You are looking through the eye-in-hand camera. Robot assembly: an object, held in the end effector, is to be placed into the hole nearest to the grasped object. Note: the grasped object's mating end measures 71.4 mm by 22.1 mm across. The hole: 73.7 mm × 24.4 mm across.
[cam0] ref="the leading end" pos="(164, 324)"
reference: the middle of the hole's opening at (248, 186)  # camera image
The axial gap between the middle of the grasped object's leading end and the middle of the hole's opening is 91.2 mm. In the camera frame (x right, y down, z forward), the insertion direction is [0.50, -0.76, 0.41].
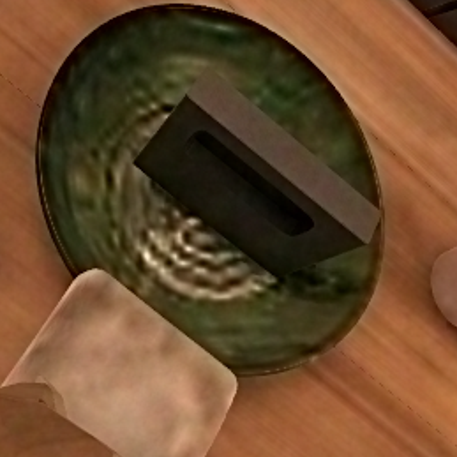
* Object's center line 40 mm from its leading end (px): (105, 422)
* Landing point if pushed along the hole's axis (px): (267, 154)

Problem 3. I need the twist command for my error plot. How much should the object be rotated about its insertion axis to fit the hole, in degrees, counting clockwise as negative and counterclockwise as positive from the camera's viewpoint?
5°

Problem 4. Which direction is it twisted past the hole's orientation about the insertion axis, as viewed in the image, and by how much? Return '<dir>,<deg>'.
clockwise,5

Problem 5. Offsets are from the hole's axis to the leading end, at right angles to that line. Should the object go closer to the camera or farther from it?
Farther

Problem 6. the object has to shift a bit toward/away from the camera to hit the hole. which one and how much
away, 27 mm

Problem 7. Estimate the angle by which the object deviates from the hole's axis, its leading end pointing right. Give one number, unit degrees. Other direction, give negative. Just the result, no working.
0
